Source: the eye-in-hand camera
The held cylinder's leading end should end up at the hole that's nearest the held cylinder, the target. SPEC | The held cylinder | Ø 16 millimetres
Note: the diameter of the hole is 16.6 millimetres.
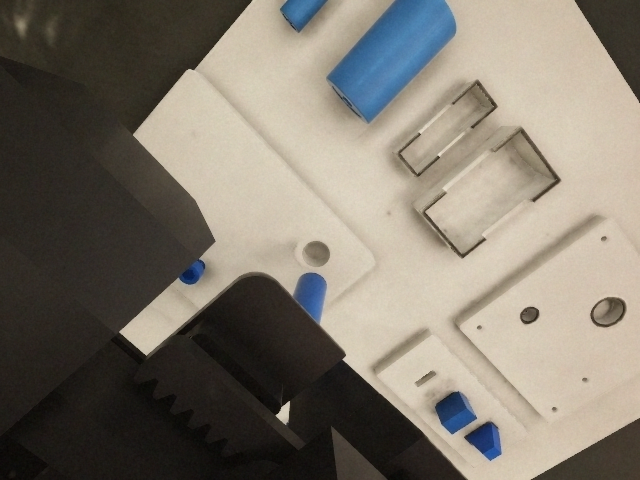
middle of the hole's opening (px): (316, 254)
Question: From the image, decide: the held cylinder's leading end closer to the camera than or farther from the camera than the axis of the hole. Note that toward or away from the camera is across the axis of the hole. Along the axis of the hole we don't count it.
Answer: farther
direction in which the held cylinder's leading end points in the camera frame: [0.12, -0.40, 0.91]
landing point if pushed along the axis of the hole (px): (314, 263)
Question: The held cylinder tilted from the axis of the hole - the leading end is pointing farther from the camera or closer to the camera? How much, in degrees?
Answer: closer, 6.7°
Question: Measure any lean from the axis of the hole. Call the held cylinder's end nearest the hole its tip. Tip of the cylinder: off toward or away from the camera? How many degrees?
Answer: Toward, 6.7°
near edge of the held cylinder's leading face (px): (313, 272)
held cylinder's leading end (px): (312, 285)
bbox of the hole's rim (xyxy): [302, 241, 329, 266]
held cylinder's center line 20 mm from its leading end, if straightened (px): (310, 303)
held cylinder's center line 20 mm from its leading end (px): (306, 307)
